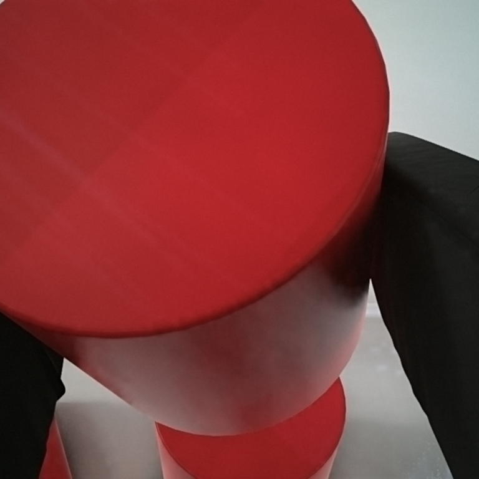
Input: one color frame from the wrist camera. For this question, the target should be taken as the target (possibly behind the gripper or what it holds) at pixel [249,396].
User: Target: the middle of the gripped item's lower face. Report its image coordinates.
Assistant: (222, 291)
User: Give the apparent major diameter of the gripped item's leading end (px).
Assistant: 283
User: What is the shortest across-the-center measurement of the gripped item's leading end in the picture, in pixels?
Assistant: 262
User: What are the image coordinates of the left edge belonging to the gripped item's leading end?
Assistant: (88, 291)
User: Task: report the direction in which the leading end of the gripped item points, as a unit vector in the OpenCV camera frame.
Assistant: [0.16, 0.43, 0.89]
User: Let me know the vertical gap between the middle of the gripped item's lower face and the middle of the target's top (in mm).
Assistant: 54.7
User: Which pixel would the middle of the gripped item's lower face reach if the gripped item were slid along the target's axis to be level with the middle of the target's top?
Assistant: (221, 438)
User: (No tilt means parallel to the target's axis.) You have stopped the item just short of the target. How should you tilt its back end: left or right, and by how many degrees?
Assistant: Right, 8.4°
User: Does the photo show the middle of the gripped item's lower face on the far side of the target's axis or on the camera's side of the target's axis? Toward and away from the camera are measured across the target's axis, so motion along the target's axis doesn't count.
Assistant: Camera's side
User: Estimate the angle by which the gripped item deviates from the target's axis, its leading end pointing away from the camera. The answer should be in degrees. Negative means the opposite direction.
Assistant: +16.1
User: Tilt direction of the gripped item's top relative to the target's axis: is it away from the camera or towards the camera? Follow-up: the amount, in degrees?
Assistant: 16.1 degrees towards
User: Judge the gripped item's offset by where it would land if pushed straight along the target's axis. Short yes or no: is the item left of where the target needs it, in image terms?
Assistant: Yes
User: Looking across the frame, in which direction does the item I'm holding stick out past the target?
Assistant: To the left.
